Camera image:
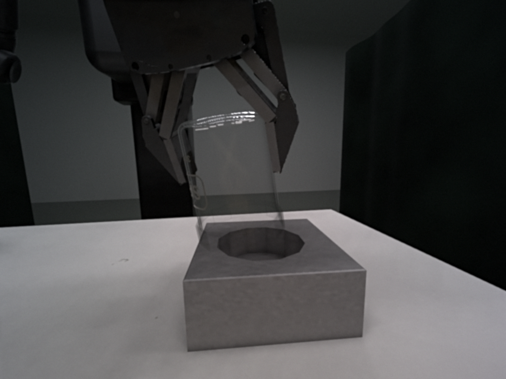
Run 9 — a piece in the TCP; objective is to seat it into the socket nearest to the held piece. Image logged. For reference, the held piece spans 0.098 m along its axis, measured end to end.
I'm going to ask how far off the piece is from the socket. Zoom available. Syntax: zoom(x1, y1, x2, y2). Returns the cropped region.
zoom(130, 90, 380, 340)
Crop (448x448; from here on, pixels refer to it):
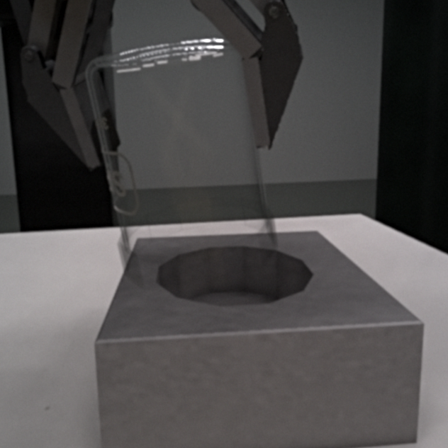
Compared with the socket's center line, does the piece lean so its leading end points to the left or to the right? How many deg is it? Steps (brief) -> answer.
Leading end at (201, 252)
50 mm back along its center line: (184, 155)
If it were straight, that would be at (198, 153)
The difference has a component of 13.9 px to the left
At about 2.1 px/mm, that's 13.9 / 2.1 = 6.6 mm
Its rear end leans asin(6.6 / 50) = 8° that way, so its leading end points to the right
So: right, 8°
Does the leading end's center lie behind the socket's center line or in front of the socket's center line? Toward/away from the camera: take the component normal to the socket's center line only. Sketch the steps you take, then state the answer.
Leading end at (201, 252), socket at (233, 270)
Gap along the axis ≈ 8.4 mm
Pushed straight in, it lands at (201, 268)
Its miss has a component of 2.4 px away from the viewer
Scale that way ≈ 0.75 px/mm
Offset = 2.4 / 0.75 = 3.2 mm
So: behind
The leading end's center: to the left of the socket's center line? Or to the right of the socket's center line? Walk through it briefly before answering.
Leading end at (201, 252), socket at (233, 270)
Gap along the axis ≈ 8.4 mm
Pushed straight in, it lands at (201, 268)
Its miss has a component of 32.0 px to the left
Scale that way ≈ 2.0 px/mm
Offset = 32.0 / 2.0 = 16.0 mm
So: left
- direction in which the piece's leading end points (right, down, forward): [0.15, 0.96, 0.25]
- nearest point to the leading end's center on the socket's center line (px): (233, 254)
